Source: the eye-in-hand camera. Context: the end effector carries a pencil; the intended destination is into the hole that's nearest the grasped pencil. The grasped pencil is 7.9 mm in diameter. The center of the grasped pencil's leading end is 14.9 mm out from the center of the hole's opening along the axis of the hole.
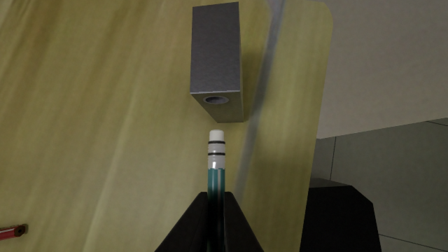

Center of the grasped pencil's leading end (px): (216, 130)
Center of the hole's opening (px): (215, 100)
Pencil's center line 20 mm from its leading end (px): (216, 175)
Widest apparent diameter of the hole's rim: 21 px
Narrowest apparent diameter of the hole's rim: 7 px
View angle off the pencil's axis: 78 degrees
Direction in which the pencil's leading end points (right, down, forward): [0.00, -0.97, 0.23]
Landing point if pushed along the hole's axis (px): (216, 100)
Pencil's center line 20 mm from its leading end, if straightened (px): (216, 174)
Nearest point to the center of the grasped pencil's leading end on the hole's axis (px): (215, 130)
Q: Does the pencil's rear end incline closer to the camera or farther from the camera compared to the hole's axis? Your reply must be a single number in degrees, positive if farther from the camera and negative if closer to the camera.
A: -4
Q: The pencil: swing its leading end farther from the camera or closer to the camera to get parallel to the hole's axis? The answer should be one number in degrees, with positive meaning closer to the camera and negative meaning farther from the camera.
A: 4
